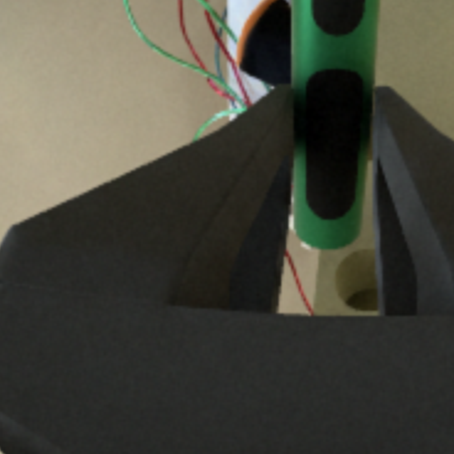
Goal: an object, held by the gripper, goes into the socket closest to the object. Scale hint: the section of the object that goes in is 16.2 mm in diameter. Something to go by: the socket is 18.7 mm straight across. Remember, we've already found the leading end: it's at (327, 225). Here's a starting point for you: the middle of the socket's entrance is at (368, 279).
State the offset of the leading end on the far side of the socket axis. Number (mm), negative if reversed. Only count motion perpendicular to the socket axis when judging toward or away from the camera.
2.9
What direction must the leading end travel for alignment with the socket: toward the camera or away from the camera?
toward
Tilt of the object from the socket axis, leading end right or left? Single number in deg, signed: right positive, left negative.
-7
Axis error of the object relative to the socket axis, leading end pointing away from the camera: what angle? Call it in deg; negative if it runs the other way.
-14
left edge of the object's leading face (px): (293, 227)
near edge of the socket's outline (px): (373, 311)
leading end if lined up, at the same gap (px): (365, 232)
